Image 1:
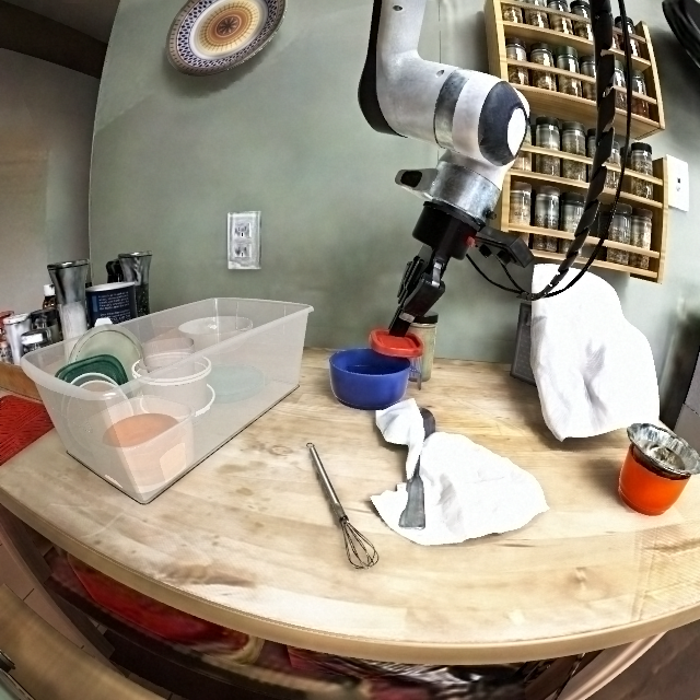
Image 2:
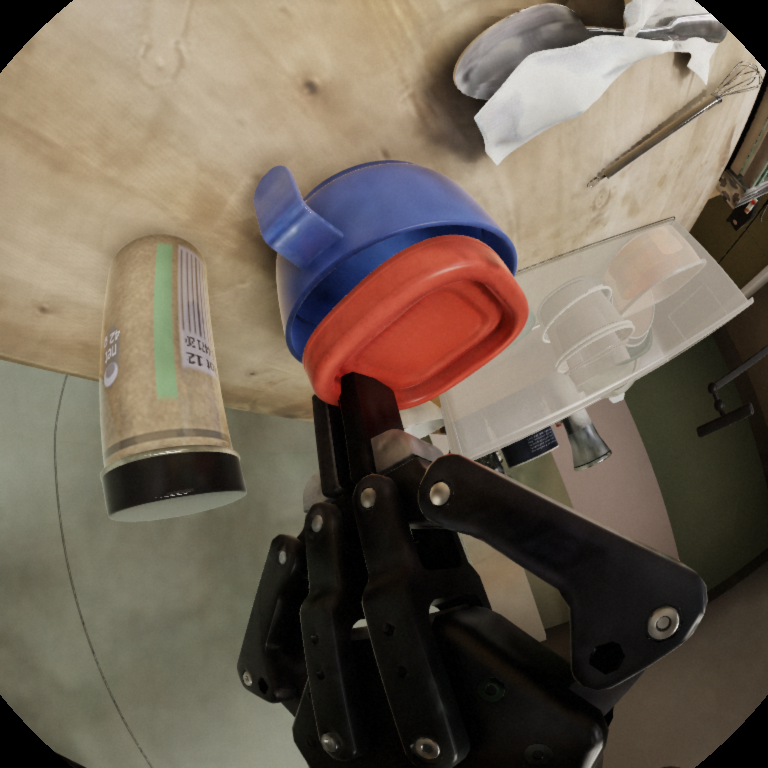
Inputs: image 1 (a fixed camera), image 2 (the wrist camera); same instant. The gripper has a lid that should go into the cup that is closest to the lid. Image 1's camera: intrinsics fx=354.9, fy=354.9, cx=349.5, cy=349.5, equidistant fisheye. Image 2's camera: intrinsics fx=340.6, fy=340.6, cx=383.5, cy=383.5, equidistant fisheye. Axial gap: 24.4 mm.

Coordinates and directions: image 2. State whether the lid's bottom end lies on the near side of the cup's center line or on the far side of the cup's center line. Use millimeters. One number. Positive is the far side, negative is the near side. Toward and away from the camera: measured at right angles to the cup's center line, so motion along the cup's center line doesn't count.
-31
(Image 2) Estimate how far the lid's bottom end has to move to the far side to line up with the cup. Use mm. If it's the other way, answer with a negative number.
31
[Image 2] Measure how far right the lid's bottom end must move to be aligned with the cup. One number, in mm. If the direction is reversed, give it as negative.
0
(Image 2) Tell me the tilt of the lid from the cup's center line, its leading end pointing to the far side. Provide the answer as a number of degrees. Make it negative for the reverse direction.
6
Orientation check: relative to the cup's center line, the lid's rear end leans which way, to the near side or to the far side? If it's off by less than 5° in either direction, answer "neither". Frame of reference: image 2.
near side
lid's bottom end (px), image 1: [394, 345]
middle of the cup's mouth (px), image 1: [370, 360]
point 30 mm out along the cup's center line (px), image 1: [371, 338]
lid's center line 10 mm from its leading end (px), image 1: [395, 338]
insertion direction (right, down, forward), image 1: [-0.03, 0.95, 0.30]
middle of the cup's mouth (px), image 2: [409, 314]
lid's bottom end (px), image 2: [418, 334]
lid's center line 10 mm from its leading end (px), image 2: [431, 359]
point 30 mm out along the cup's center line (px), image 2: [436, 374]
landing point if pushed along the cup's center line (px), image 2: [391, 277]
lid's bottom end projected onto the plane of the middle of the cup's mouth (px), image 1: [393, 363]
